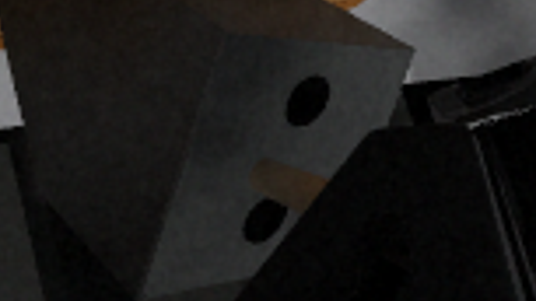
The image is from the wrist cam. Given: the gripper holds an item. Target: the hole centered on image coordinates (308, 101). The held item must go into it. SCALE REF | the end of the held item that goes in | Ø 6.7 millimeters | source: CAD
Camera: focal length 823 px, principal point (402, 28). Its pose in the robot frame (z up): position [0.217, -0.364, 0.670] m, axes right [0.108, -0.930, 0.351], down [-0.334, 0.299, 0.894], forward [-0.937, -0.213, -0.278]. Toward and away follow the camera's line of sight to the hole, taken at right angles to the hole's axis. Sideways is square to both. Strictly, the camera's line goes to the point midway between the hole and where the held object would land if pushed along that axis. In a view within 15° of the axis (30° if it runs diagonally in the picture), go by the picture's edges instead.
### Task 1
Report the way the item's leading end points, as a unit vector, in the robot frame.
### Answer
[-0.59, 0.53, -0.60]

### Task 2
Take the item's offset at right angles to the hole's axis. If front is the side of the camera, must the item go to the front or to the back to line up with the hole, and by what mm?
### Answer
To the back, 6.0 mm.

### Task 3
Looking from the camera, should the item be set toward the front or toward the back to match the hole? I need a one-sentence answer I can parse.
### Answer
It should be set toward the back.

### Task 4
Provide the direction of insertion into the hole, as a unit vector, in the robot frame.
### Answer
[-0.51, 0.42, -0.75]

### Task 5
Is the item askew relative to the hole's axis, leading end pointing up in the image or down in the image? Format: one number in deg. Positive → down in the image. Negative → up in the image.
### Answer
11

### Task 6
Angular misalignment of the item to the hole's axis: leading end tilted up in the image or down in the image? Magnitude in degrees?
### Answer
11° down
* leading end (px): (261, 174)
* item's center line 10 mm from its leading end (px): (310, 195)
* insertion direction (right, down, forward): [-0.71, -0.38, 0.60]
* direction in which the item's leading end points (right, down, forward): [-0.77, -0.18, 0.61]
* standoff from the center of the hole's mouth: 6.2 mm
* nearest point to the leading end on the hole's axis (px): (333, 118)
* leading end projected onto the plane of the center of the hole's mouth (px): (236, 154)
